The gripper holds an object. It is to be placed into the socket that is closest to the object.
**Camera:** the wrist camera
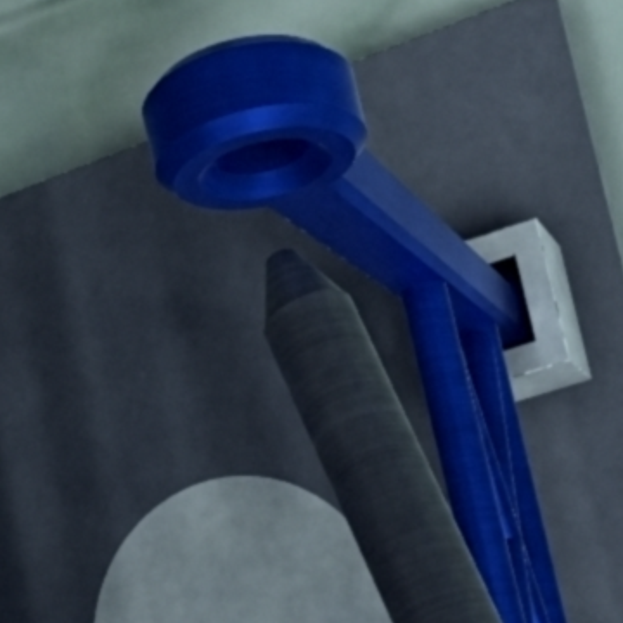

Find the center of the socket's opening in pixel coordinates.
(265, 170)

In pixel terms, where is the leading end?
(280, 257)

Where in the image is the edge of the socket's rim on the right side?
(328, 157)

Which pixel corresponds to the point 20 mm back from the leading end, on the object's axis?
(340, 389)

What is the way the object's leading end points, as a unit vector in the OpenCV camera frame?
[-0.40, -0.89, 0.23]

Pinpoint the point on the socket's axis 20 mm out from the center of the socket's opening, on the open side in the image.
(299, 318)

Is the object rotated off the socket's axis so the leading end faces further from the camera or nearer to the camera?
Further

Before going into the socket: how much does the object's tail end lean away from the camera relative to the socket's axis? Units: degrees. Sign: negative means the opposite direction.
-10

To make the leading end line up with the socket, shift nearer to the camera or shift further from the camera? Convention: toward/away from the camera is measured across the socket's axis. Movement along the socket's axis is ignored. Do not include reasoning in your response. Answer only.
Further

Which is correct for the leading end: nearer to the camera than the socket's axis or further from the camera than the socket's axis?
Nearer

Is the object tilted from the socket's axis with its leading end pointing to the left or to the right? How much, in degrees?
Left, 11°

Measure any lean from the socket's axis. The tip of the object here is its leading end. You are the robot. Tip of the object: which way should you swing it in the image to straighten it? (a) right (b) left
a
